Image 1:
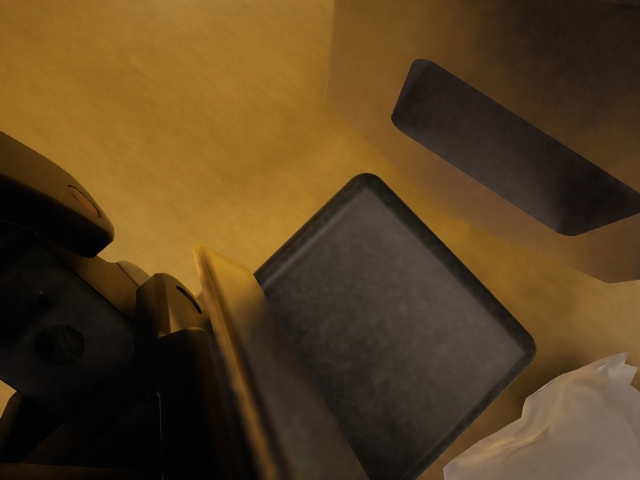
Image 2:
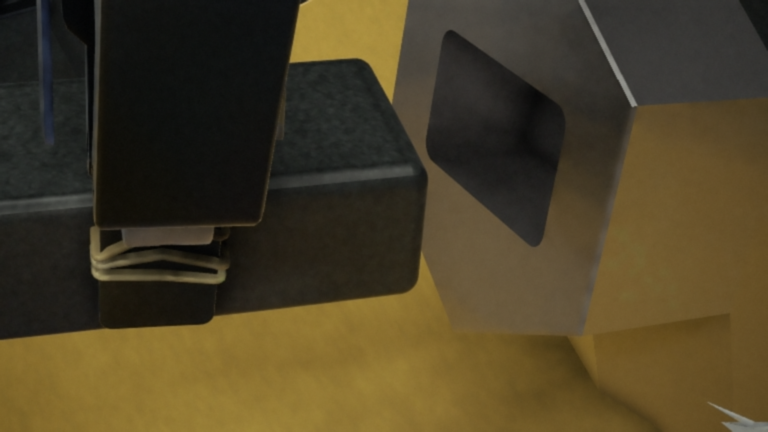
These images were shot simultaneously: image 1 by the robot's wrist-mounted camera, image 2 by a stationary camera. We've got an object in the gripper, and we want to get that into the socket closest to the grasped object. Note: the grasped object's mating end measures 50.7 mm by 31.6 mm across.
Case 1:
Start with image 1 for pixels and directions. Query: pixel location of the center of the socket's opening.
(501, 157)
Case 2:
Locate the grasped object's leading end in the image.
(439, 255)
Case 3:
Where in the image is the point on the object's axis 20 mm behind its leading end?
(374, 319)
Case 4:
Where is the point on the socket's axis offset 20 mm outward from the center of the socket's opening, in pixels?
(453, 234)
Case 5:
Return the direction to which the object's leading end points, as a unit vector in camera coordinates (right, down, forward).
[0.72, -0.70, 0.03]
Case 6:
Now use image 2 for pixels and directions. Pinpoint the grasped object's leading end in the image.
(395, 170)
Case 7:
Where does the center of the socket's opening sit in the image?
(490, 134)
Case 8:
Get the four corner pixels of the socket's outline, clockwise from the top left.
(445, 24), (570, 112), (539, 253), (422, 153)
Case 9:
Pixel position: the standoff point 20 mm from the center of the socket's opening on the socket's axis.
(412, 140)
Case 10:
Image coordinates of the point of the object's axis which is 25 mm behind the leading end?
(281, 180)
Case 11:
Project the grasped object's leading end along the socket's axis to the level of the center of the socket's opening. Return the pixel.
(487, 162)
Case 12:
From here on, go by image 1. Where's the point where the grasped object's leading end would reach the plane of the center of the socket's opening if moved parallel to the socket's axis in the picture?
(494, 169)
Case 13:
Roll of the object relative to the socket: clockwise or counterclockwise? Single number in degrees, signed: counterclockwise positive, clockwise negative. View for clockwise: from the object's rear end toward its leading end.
-7
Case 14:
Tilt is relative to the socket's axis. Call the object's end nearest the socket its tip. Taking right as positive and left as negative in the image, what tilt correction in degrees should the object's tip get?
-13°
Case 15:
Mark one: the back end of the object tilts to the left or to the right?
left
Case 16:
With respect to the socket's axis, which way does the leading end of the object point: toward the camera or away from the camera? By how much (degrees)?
Toward, 5 degrees
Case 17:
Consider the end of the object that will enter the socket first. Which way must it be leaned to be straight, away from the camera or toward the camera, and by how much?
Away from the camera, 5°
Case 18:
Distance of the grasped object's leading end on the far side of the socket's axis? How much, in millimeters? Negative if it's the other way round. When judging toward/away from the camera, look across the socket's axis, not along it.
+6.5
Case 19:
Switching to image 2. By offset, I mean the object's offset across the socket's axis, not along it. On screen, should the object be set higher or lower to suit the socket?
higher
